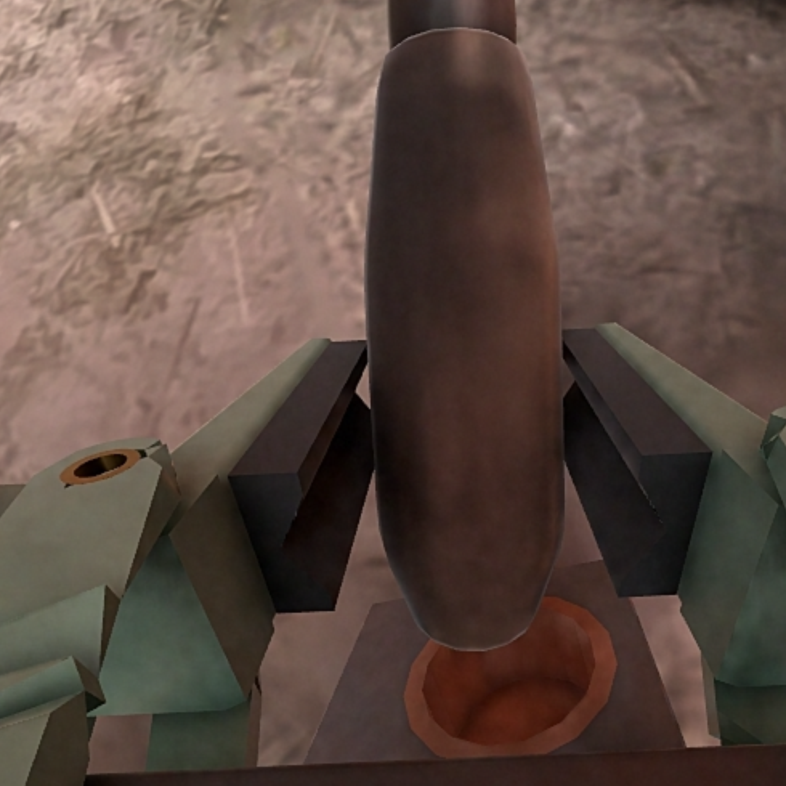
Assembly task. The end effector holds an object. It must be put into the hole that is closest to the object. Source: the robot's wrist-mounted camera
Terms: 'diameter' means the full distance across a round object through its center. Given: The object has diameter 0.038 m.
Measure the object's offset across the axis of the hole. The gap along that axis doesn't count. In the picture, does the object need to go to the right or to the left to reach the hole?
It needs to go to the right.

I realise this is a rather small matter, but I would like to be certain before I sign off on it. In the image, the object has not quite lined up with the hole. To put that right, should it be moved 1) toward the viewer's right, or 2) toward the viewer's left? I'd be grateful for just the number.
1

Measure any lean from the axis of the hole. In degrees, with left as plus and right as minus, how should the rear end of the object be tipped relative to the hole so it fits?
+14°

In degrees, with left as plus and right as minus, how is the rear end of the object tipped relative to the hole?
-14°

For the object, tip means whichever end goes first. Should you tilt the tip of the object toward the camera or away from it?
toward

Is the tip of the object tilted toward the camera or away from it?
away

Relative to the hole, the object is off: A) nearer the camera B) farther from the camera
B
